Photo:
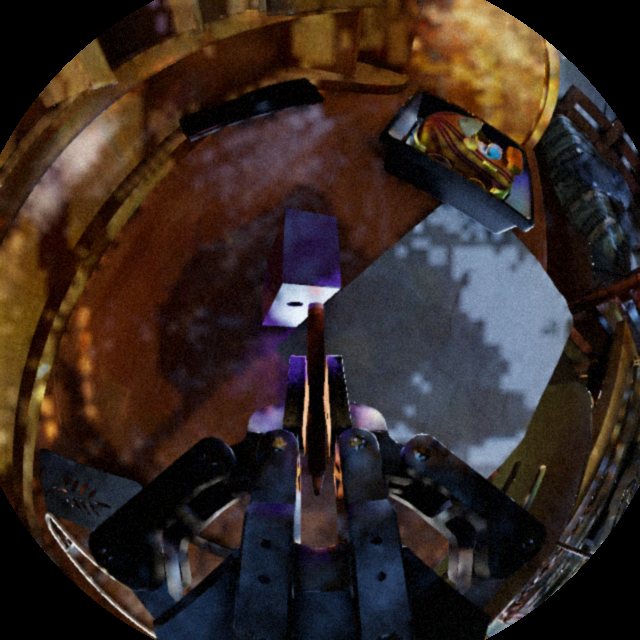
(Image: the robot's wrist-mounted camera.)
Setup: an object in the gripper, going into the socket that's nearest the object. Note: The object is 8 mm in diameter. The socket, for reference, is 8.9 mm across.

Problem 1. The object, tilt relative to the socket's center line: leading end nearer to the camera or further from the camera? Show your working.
If it were straight, the object would be seen about 73° from end-on
It's seen about 68° from end-on
Its rear end leans 73 - 68 = 5° nearer to the camera, so its leading end points further from the camera
=> further
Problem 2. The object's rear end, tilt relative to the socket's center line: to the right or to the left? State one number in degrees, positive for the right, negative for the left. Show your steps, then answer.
Leading end at [315, 304]
50 mm back along its center line: [316, 408]
If it were straight, that would be at [317, 407]
The difference has a component of 2.1 px to the left
At about 2.18 px/mm, that's 2.1 / 2.18 = 1.0 mm
Its rear end leans asin(1.0 / 50) = 1° that way, so its leading end points to the right
=> -1
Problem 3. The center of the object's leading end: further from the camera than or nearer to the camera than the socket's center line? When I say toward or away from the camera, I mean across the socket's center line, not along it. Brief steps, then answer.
Leading end at [315, 304], socket at [295, 304]
Gap along the axis ≈ 2.2 mm
Pushed straight in, it lands at [315, 300]
Its miss has a component of 3.4 px nearer to the camera
Scale that way ≈ 0.59 px/mm
Offset = 3.4 / 0.59 = 5.8 mm
=> nearer
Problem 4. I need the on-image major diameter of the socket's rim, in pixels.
17 px
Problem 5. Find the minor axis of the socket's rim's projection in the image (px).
5 px
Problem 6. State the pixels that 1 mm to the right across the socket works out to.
1.9
